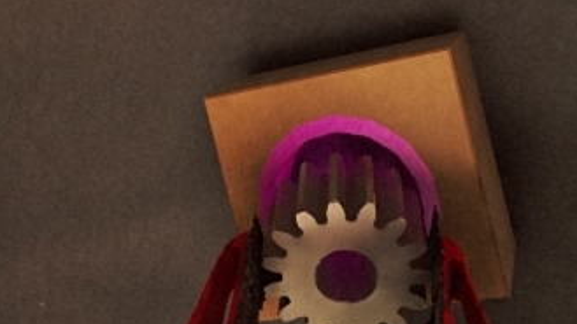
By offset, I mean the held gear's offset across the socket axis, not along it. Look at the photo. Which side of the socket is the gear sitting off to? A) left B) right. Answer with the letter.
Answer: B

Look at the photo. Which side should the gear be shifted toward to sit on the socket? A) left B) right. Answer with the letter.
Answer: A

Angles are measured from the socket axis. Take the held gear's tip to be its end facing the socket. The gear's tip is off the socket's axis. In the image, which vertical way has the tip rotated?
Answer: Up

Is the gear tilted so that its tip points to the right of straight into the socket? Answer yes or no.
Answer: no
